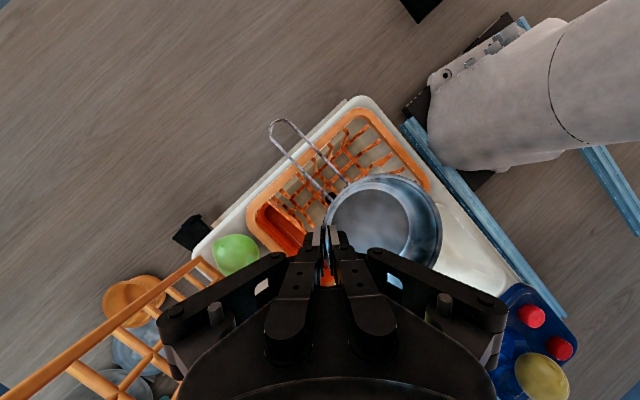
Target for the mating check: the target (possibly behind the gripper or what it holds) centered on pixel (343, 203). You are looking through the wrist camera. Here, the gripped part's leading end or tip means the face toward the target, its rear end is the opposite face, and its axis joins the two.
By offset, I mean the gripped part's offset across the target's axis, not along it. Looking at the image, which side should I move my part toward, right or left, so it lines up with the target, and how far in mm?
Left, 24 mm
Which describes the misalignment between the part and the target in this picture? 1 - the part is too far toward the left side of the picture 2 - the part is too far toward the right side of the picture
2
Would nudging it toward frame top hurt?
No
